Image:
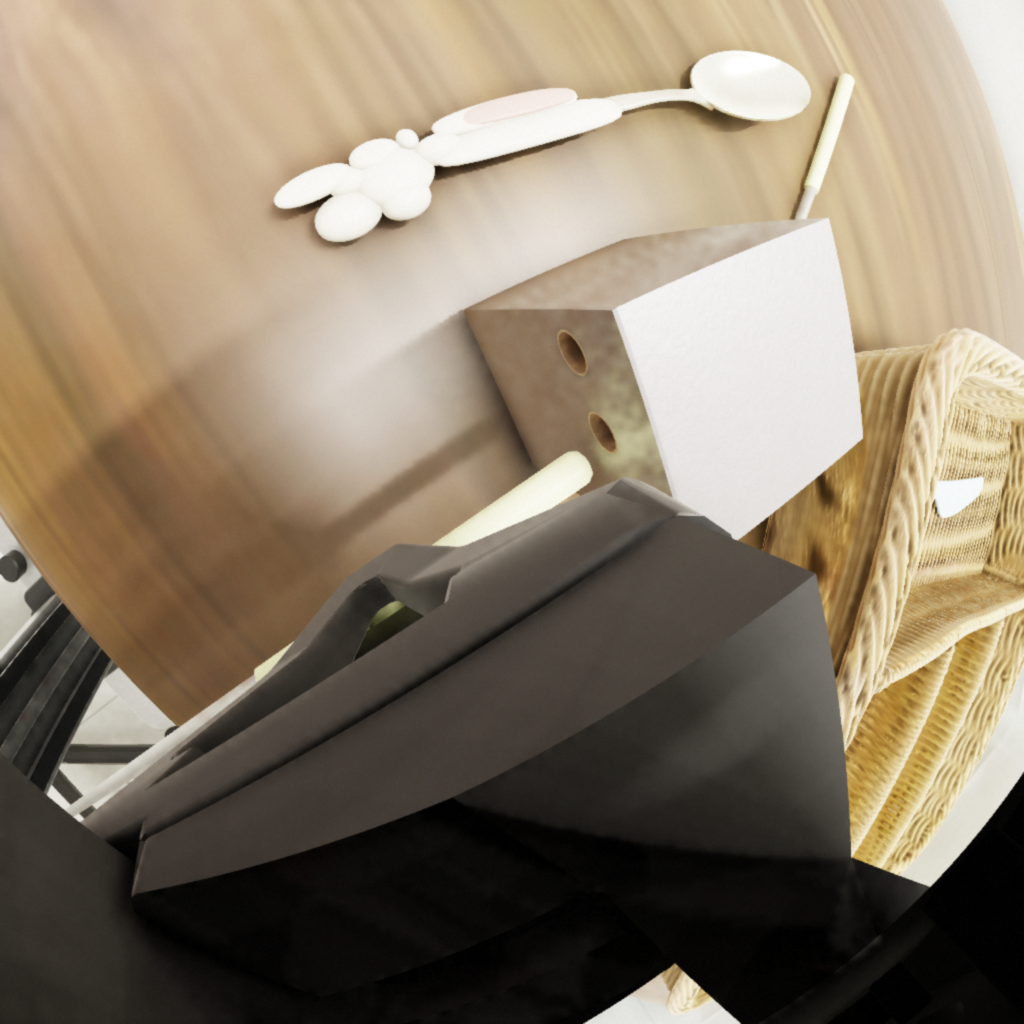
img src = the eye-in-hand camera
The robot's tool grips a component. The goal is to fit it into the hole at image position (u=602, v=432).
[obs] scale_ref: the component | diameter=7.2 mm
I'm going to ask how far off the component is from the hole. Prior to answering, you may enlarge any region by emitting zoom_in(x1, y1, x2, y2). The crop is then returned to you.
zoom_in(480, 360, 660, 540)
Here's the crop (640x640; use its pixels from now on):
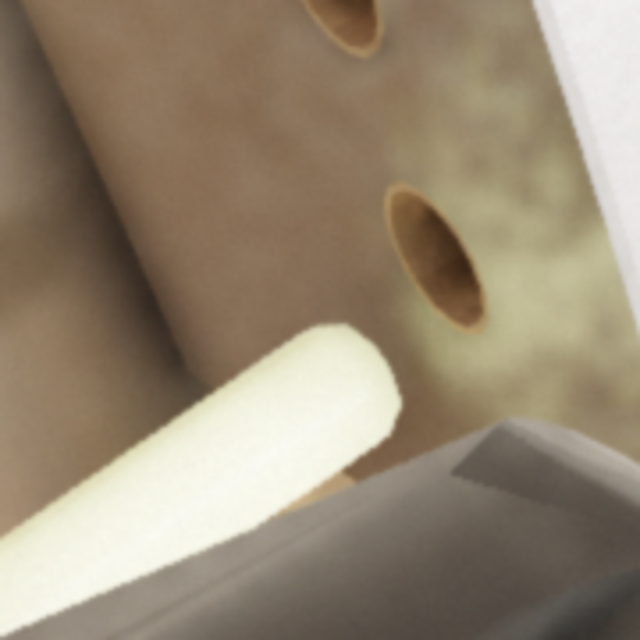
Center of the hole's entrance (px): (435, 259)
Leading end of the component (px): (378, 362)
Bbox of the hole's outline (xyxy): [390, 191, 482, 326]
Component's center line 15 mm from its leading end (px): (153, 515)
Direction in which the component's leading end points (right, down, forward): [0.83, -0.56, 0.06]
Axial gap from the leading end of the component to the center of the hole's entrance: 2.9 mm

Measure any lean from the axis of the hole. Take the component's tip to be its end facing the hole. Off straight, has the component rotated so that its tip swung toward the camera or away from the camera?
Toward the camera

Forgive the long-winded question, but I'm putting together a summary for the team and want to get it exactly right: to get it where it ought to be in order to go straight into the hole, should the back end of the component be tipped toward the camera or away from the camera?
Toward

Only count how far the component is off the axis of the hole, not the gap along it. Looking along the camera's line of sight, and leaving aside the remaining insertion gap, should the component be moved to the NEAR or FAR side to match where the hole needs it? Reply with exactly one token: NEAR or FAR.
NEAR

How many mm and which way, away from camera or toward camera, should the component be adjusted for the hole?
7.9 mm toward the camera.

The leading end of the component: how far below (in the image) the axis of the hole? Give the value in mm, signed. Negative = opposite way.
3.1

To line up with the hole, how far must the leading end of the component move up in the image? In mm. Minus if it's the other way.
3.1

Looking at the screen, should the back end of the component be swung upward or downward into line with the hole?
upward

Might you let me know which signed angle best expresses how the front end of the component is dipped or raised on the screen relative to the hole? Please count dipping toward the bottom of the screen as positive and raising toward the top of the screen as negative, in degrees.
-3°
